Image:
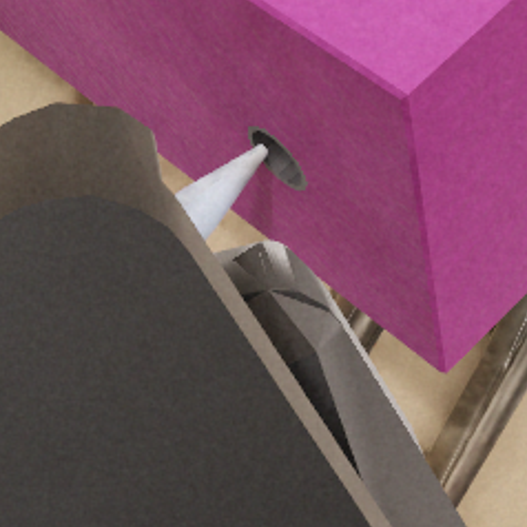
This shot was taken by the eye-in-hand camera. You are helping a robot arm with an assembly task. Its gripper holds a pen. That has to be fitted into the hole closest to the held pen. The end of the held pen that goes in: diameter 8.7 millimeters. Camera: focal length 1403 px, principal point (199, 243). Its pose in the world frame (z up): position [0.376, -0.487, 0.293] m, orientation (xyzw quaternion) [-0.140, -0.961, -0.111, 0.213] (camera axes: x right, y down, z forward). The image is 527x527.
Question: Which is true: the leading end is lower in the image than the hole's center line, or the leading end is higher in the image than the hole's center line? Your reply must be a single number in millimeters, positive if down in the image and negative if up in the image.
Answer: -2.1
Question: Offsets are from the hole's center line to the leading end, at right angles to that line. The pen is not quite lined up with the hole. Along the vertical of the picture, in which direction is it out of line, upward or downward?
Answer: Upward
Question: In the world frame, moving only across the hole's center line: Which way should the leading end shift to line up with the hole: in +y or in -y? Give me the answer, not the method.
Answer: +y
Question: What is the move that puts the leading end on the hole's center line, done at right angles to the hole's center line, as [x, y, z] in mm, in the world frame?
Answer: [-0.7, 1.7, 1.1]
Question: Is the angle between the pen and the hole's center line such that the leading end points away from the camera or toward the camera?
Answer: Away
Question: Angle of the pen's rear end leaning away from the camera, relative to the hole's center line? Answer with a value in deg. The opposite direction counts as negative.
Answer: -7
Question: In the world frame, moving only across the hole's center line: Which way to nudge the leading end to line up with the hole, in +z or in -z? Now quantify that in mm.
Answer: +z, 1.1 mm
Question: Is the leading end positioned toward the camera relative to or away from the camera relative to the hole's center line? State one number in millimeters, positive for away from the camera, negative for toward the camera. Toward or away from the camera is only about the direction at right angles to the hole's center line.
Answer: +0.3
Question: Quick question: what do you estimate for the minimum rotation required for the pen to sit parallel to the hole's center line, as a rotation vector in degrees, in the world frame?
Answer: [-3, 6, 2]
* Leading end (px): (263, 149)
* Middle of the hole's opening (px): (276, 158)
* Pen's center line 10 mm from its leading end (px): (213, 195)
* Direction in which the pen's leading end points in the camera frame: [0.68, -0.64, 0.36]
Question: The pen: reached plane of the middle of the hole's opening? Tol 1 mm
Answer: Yes
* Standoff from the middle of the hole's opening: 0.4 mm
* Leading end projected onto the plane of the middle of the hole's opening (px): (265, 147)
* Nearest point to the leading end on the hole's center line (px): (274, 160)
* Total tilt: 7°
